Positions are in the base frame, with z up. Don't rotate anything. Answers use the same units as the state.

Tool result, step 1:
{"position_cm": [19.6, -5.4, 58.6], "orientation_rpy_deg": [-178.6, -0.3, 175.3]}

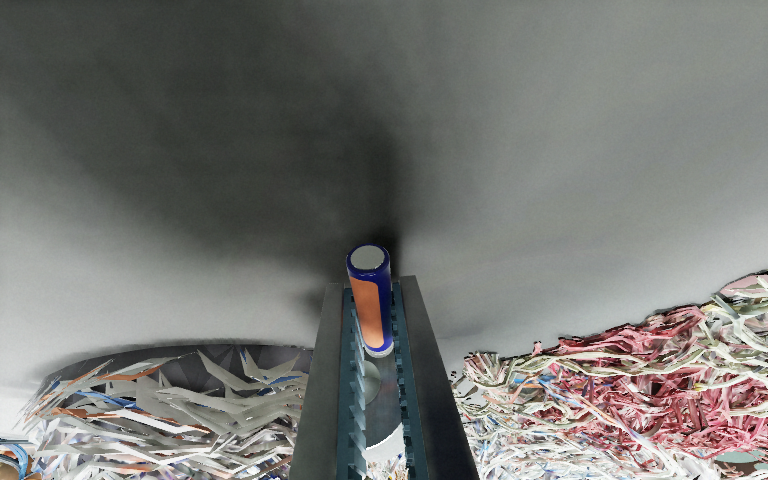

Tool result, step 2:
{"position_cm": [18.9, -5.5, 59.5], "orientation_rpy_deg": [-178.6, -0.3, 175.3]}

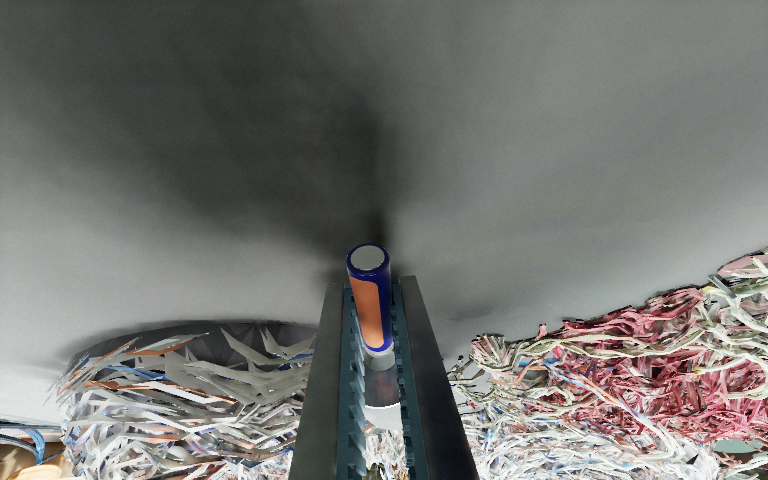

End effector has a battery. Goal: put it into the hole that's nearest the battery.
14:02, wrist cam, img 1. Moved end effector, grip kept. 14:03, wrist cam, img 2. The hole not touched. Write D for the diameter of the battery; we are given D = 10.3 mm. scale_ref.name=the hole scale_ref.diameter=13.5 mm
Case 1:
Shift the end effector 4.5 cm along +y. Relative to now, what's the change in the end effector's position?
[0.0, 4.5, 0.0]
